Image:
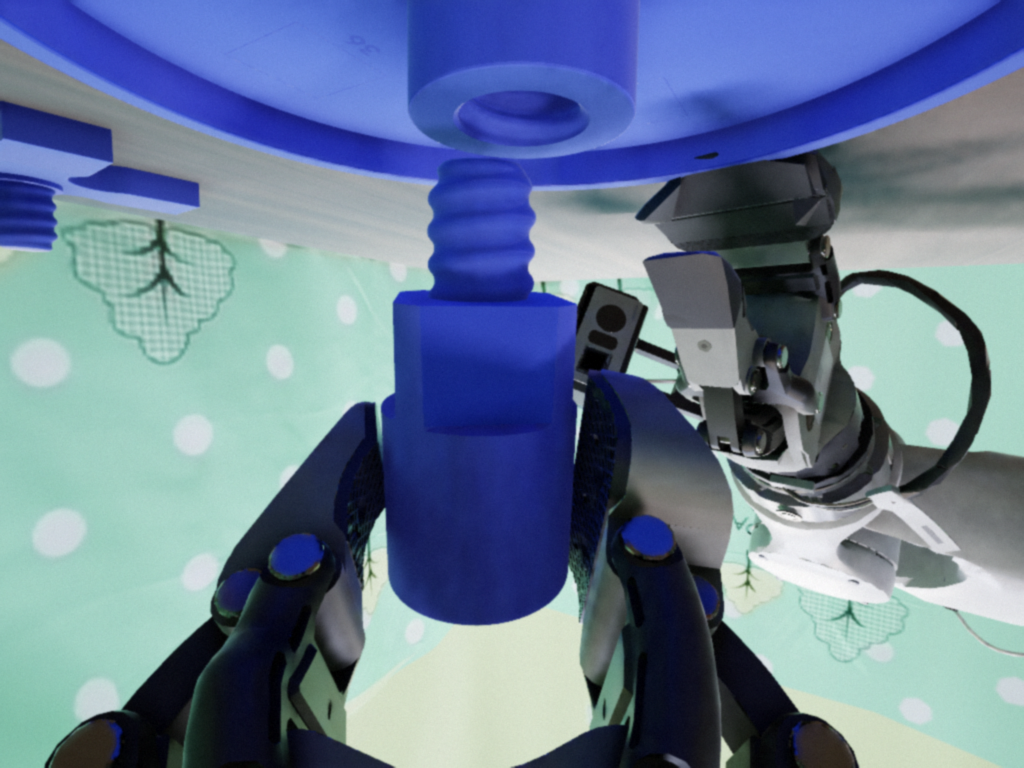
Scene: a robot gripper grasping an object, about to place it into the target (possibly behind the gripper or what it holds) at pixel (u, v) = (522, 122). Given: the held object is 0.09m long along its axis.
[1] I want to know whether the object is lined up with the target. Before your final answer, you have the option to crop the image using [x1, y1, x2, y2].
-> [220, 90, 800, 670]
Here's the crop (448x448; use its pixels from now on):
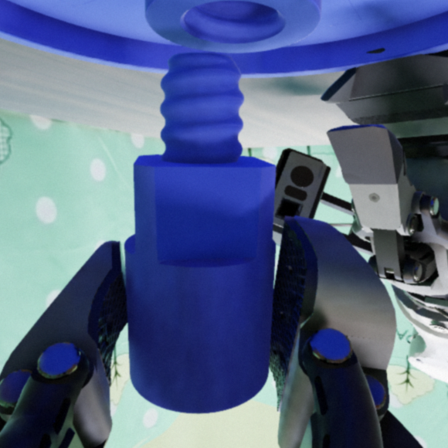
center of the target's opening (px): [233, 25]
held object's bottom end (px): [202, 57]
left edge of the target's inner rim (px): [182, 23]
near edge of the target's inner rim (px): [236, 1]
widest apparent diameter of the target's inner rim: 102 px
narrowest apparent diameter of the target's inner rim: 42 px
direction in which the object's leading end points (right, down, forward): [0.02, -0.97, -0.25]
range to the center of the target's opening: 11.4 cm
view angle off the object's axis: 82 degrees

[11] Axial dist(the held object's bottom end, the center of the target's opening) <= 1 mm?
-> no
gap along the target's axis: 8 mm
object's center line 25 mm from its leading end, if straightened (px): [201, 155]
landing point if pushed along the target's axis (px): [202, 26]
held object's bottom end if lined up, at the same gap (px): [232, 56]

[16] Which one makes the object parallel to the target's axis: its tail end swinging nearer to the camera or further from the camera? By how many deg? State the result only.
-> 9 degrees nearer

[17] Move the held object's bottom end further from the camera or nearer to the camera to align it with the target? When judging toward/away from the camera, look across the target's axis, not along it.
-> nearer
